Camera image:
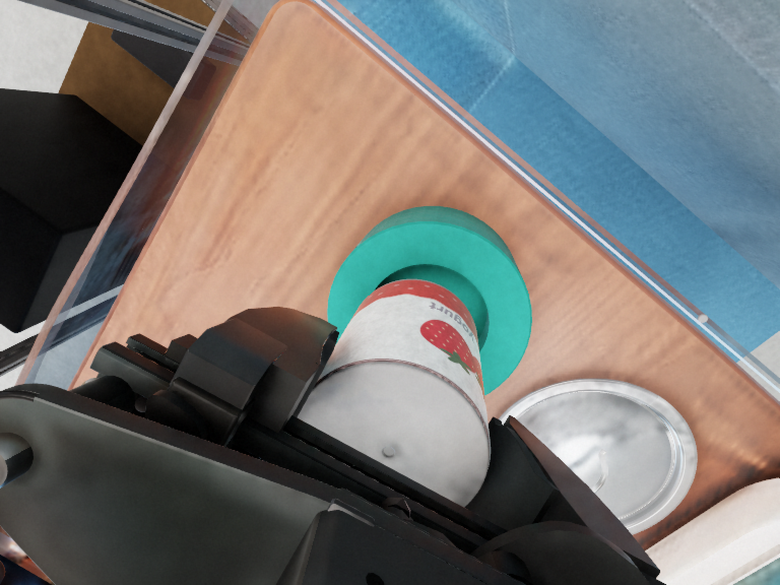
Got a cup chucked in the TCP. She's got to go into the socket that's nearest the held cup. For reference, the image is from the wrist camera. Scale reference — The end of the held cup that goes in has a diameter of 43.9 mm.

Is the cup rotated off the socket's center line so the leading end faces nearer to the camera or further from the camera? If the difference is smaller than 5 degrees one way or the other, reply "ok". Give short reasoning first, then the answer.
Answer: If it were straight, the cup would be seen about 26° from end-on
It's seen about 26° from end-on
Its rear end leans 26 - 26 = 0°
So: ok
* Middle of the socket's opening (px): (426, 323)
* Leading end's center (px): (413, 337)
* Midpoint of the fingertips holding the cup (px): (395, 412)
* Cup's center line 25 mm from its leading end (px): (405, 373)
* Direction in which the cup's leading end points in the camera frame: [0.14, -0.33, 0.93]
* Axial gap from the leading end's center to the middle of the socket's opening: 14.0 mm
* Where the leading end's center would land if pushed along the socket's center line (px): (416, 321)
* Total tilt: 1 degree
